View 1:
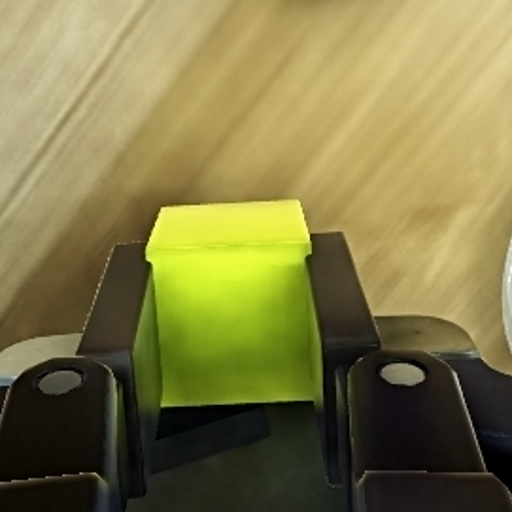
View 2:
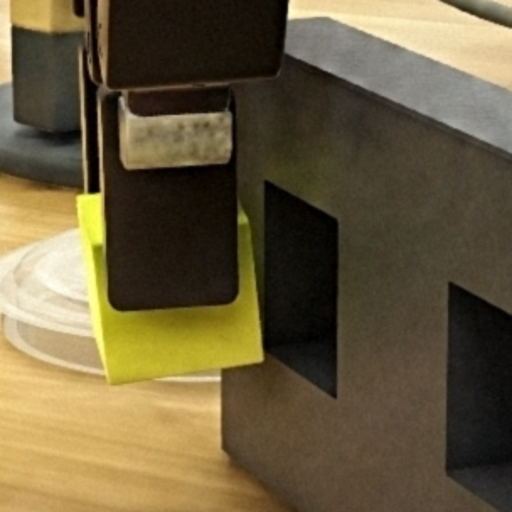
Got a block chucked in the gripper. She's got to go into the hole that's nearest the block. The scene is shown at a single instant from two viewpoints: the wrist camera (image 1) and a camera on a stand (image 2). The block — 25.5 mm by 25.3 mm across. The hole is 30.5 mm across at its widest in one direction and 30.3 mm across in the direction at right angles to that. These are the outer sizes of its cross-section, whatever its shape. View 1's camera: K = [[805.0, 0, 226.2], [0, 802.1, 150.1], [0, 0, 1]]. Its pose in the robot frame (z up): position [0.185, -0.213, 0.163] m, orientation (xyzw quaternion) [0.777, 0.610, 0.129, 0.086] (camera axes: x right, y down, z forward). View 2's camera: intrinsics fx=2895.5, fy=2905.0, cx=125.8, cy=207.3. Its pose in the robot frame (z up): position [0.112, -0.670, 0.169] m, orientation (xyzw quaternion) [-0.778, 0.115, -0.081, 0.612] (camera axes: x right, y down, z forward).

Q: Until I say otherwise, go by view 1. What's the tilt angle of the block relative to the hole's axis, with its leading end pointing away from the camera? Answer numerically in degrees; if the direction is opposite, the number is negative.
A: -5
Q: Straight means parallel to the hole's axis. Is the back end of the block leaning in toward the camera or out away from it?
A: away
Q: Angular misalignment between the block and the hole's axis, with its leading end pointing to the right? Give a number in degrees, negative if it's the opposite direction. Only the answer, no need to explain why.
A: -15
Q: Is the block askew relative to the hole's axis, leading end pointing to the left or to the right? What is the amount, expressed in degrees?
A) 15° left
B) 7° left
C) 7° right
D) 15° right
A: A
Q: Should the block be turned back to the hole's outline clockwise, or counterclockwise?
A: counterclockwise
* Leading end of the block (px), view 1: (237, 368)
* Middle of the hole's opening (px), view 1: (177, 408)
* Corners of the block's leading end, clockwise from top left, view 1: (171, 341), (305, 334), (317, 401), (157, 409)
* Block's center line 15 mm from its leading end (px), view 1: (232, 286)
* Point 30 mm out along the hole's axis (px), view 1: (120, 262)
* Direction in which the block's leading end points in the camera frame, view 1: [0.06, 0.98, 0.19]
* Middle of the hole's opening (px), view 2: (299, 287)
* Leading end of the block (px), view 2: (245, 265)
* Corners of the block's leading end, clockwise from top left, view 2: (226, 171), (249, 221), (264, 363), (241, 307)
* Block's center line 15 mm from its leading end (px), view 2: (158, 279)
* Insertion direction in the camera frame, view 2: [0.94, -0.10, 0.34]
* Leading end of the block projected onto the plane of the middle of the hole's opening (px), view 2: (270, 263)
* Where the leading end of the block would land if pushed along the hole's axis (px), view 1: (245, 390)
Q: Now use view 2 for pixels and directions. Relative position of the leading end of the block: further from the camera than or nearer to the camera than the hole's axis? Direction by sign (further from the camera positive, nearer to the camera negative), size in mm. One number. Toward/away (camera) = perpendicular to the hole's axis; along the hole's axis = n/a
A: 11.6
